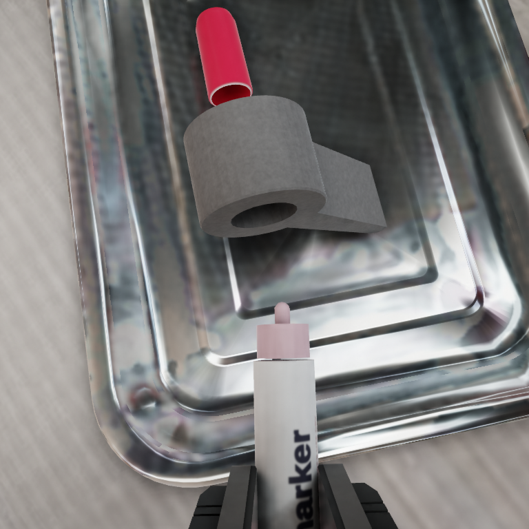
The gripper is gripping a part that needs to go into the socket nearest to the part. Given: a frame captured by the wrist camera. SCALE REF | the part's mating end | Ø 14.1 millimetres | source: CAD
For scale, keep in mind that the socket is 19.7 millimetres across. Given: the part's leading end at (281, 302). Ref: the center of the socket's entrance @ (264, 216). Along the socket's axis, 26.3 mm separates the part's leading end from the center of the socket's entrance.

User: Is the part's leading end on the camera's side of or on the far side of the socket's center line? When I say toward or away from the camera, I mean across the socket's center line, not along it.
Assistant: Camera's side
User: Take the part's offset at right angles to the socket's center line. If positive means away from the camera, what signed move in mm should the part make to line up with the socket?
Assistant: +3.4 mm
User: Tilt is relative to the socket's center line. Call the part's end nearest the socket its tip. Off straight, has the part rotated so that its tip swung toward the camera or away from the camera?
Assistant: Toward the camera
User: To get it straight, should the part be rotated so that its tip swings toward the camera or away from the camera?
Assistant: Away from the camera
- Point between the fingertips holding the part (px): (288, 515)
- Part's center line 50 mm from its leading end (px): (287, 497)
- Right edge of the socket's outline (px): (297, 208)
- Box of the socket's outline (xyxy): [231, 202, 296, 228]
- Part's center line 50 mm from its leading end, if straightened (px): (325, 494)
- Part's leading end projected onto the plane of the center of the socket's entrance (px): (261, 212)
